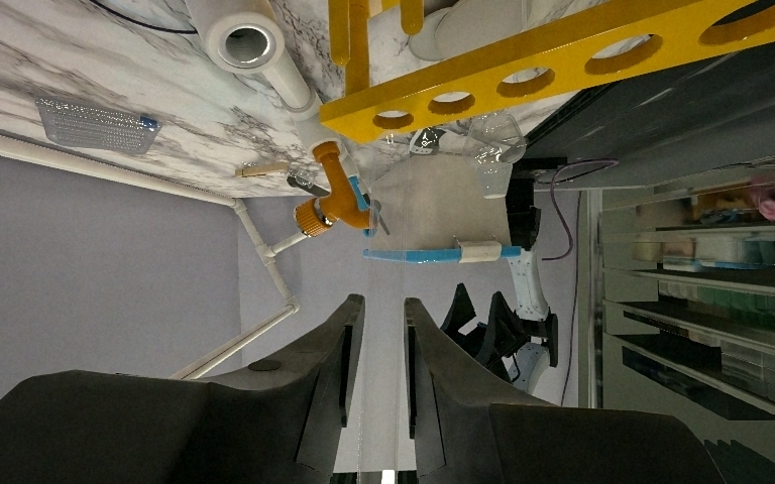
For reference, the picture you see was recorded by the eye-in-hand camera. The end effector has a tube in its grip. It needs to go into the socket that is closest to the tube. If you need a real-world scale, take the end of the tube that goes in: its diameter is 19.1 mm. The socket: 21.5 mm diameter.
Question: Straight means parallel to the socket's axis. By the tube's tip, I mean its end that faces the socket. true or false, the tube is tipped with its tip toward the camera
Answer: false
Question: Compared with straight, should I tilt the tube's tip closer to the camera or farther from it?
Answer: Closer to the camera.
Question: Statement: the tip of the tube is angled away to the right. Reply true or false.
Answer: true
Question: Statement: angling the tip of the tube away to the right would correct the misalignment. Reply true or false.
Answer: false
